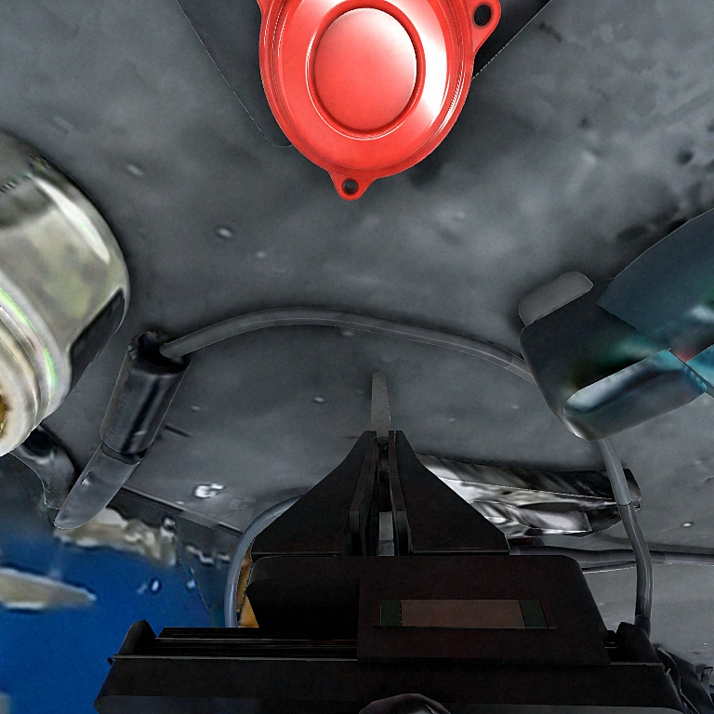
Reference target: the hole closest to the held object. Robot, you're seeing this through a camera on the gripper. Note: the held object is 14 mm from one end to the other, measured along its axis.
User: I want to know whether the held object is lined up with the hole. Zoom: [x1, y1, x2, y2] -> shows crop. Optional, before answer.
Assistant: [330, 410, 430, 510]
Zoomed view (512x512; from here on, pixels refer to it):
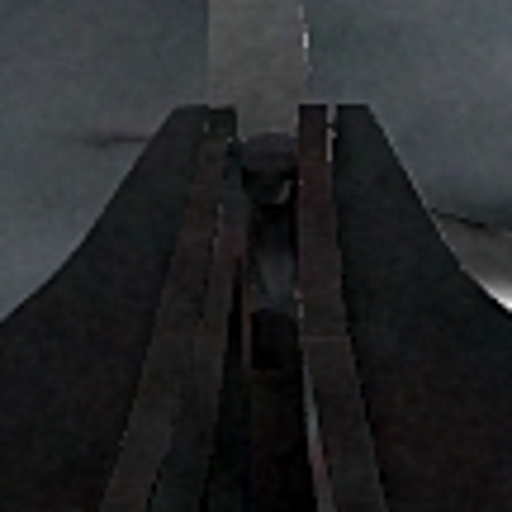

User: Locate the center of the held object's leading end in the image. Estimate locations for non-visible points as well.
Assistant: [284, 289]

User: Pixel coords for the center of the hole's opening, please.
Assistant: [266, 339]

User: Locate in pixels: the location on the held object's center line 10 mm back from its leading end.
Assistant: [274, 188]

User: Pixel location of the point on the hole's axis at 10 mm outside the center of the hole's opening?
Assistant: [259, 263]

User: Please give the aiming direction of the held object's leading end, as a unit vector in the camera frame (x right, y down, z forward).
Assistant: [0.10, 0.90, 0.42]

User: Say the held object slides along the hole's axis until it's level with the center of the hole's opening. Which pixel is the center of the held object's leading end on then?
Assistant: [285, 306]

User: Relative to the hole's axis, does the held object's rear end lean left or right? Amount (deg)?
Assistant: 0.0 degrees

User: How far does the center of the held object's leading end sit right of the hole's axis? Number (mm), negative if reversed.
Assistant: +2

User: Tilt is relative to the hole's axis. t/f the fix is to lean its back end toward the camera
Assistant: true

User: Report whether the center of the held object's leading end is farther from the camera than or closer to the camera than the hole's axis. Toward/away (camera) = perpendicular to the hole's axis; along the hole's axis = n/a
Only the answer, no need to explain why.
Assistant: Farther
